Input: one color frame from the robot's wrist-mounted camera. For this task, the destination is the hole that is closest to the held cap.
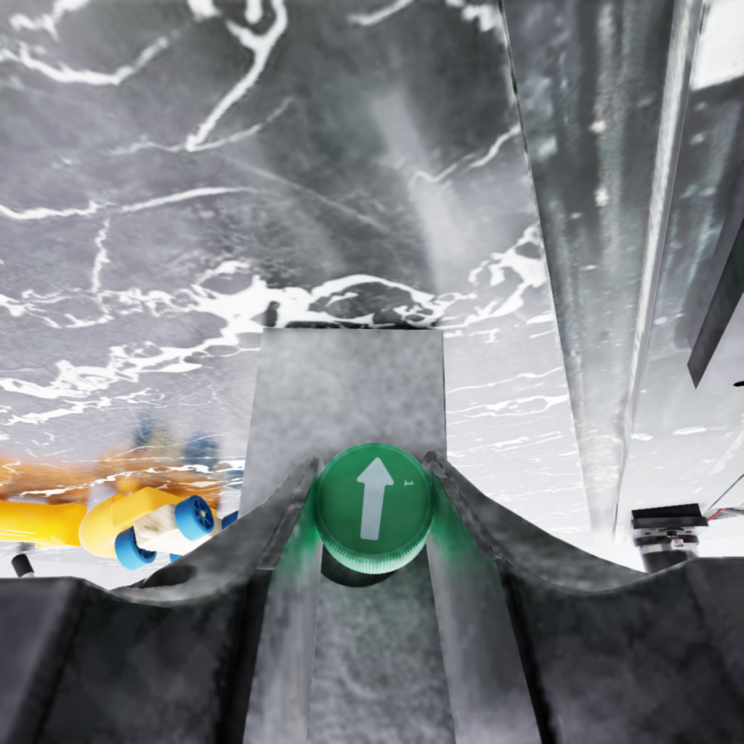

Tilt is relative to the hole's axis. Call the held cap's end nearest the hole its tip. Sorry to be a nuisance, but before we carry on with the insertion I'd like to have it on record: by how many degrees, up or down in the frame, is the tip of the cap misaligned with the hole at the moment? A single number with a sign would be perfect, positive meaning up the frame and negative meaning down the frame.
-5°
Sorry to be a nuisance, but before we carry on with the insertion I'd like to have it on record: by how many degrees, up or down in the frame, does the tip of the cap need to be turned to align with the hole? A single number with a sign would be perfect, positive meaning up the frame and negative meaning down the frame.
+5°
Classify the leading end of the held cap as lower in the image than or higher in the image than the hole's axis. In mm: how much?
higher, 0.5 mm
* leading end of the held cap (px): [374, 513]
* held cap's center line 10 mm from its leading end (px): [373, 501]
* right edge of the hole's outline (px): [413, 527]
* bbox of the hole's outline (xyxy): [302, 472, 413, 587]
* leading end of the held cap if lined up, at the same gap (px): [354, 515]
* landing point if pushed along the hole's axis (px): [375, 525]
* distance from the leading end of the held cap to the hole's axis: 5.1 mm
